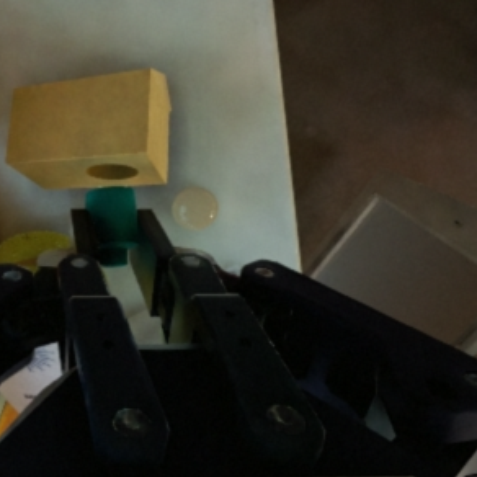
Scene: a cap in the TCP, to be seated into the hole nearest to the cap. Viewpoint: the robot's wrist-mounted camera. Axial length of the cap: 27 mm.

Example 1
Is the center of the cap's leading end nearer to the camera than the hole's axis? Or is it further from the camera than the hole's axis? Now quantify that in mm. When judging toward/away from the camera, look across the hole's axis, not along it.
Nearer, 6.0 mm

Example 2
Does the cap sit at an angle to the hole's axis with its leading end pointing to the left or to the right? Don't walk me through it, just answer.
Left

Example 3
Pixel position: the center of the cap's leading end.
(109,191)

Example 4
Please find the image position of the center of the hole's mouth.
(111,172)

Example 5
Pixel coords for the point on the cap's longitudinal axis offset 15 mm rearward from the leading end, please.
(111,232)

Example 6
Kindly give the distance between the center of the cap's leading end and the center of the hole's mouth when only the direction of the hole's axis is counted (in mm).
9.7 mm

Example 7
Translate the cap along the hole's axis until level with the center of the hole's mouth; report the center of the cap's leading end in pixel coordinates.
(111,166)

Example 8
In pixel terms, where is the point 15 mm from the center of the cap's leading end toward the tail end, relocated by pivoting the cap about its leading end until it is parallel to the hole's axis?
(107,231)
